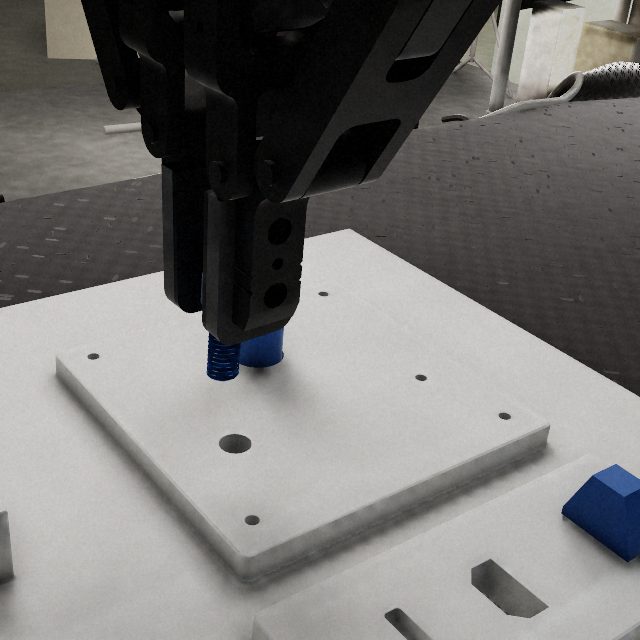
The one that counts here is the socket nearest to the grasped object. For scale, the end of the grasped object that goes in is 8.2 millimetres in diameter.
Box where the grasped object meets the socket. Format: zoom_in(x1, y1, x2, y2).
zoom_in(70, 310, 290, 530)
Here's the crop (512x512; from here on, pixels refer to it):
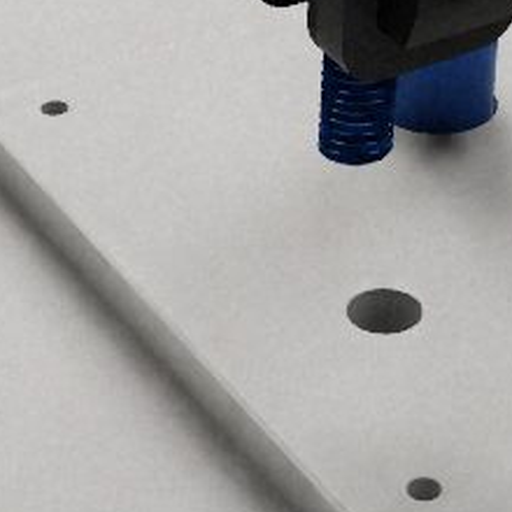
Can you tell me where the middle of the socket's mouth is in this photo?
x=384, y=310
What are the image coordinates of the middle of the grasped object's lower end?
x=355, y=148
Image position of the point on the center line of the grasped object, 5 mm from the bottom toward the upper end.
x=357, y=109
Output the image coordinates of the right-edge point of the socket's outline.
x=422, y=311
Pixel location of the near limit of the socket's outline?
x=383, y=333
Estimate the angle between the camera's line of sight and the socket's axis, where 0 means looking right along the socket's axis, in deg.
54°
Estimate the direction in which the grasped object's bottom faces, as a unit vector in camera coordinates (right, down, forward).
[-0.10, 0.88, 0.47]
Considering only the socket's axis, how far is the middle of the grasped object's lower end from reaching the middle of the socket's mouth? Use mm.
27.2 mm
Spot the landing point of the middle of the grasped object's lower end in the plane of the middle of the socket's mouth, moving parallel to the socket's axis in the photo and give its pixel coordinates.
x=347, y=348
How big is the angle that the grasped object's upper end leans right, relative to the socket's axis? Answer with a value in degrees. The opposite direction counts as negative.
1
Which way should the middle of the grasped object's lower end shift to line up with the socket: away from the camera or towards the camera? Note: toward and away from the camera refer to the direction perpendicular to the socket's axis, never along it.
Away
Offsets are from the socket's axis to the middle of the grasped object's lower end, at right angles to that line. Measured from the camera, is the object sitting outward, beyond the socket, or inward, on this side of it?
Inward
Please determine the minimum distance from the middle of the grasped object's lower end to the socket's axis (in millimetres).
8.7 mm
